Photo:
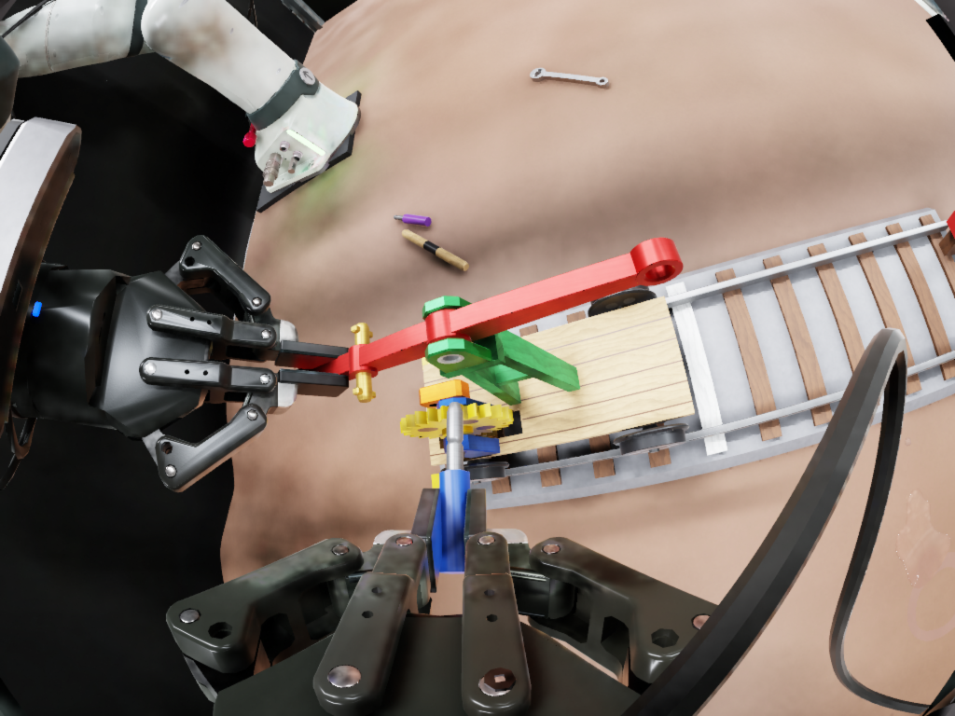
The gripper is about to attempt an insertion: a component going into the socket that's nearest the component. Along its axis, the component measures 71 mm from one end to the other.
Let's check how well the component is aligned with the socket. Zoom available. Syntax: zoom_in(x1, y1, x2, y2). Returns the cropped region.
zoom_in(380, 320, 540, 480)
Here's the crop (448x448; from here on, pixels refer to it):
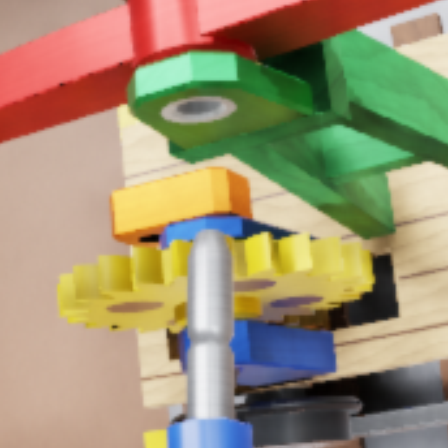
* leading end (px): (210, 235)
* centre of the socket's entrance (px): (198, 109)
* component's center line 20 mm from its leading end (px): (210, 356)
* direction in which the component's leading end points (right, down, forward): [-0.02, -0.84, 0.54]
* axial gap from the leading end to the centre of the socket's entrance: 20.2 mm
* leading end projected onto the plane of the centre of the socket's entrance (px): (197, 113)
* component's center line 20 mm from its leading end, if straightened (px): (223, 363)
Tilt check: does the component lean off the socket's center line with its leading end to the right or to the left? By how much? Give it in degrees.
5° right
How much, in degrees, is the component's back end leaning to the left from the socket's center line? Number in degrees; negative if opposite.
5
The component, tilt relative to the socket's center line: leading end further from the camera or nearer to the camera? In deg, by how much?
13° further
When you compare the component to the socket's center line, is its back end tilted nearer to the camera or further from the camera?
nearer
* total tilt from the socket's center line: 14°
